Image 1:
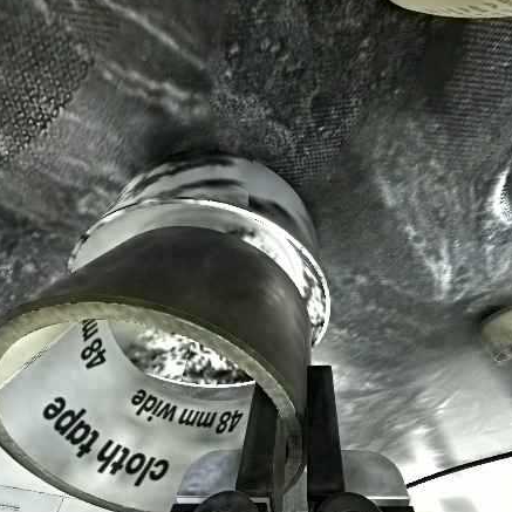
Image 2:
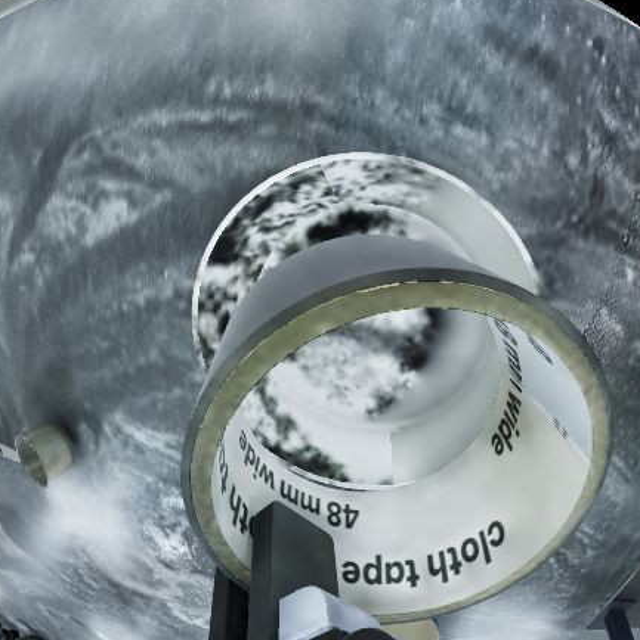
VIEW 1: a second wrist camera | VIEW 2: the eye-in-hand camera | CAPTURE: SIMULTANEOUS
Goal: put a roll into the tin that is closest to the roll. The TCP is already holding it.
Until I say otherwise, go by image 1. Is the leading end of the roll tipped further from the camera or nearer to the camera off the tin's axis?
further

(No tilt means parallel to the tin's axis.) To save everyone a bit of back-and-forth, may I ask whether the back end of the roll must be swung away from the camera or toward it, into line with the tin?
Away

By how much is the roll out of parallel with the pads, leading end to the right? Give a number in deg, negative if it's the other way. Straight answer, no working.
1

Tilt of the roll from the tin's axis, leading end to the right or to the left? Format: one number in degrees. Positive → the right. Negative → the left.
10

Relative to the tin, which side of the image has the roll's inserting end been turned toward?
Right

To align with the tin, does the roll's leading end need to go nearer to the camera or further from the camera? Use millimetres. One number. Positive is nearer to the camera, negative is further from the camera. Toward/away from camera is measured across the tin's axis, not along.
-12
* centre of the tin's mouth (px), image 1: (207,318)
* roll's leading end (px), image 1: (203,333)
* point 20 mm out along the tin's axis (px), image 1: (200,351)
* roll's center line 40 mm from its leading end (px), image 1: (161,412)
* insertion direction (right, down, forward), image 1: [-0.07, -0.67, 0.74]
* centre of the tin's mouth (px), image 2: (364,335)
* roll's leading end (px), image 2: (374,388)
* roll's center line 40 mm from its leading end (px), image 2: (406,476)
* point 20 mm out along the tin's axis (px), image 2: (359,351)
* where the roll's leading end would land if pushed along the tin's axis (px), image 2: (377,368)
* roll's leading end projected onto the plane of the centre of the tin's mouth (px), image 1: (210,301)
